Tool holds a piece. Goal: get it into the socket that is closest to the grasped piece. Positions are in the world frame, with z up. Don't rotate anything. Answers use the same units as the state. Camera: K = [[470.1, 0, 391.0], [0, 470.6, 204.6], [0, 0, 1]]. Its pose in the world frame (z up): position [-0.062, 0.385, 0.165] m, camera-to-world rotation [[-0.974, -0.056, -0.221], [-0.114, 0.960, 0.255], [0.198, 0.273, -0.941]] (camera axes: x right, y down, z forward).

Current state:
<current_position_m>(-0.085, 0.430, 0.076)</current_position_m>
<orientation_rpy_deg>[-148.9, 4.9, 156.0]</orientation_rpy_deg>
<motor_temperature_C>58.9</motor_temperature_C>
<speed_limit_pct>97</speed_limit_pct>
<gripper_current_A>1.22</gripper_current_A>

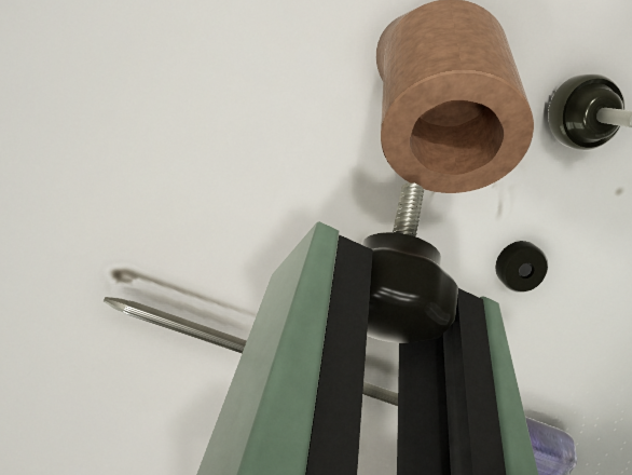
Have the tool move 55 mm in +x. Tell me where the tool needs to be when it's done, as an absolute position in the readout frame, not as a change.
(-0.030, 0.430, 0.076)

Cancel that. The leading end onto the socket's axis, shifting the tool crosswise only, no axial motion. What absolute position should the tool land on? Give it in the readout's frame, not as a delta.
(-0.095, 0.424, 0.081)
